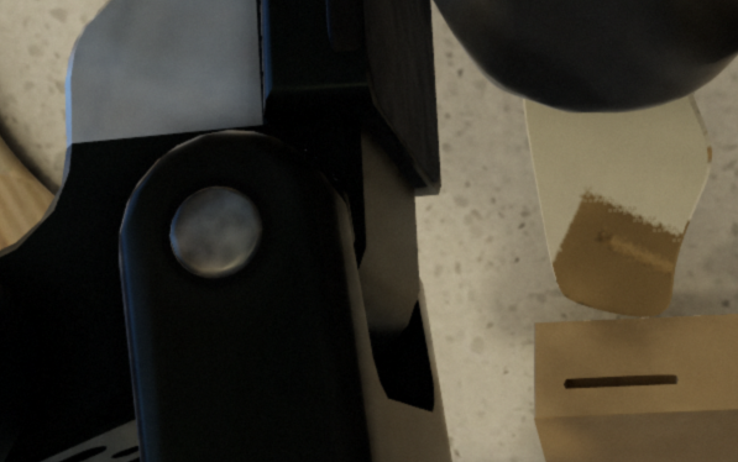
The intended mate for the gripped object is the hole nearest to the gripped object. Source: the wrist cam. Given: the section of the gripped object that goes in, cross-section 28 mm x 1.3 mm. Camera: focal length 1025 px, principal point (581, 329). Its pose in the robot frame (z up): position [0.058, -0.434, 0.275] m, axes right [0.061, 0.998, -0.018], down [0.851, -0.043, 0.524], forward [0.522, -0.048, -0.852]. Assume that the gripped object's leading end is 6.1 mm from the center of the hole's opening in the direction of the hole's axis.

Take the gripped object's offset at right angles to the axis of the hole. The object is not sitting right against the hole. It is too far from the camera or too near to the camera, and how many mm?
Too far from the camera, by 17.2 mm.
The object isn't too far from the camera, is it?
Yes, it is.
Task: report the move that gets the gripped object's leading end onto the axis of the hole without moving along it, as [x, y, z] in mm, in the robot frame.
[9.0, 0.9, 14.6]
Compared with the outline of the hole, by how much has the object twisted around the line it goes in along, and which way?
Clockwise, 14°.
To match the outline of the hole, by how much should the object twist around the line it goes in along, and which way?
Anticlockwise, 14°.
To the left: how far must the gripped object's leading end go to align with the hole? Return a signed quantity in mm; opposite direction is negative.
-0.4
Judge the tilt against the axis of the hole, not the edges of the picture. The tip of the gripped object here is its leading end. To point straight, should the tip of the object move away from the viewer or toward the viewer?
toward
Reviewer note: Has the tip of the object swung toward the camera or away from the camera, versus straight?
The tip has swung 15° away from the camera.
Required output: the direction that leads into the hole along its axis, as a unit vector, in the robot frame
[0.85, 0.00, -0.52]
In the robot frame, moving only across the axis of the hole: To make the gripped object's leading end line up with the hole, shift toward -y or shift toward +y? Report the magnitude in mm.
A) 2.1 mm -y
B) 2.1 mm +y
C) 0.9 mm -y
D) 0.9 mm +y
D
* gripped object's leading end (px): (614, 311)
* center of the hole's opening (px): (620, 381)
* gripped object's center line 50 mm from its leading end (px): (609, 259)
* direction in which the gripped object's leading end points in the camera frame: [0.05, 0.20, 0.98]
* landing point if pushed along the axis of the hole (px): (615, 322)
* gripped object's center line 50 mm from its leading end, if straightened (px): (606, 204)
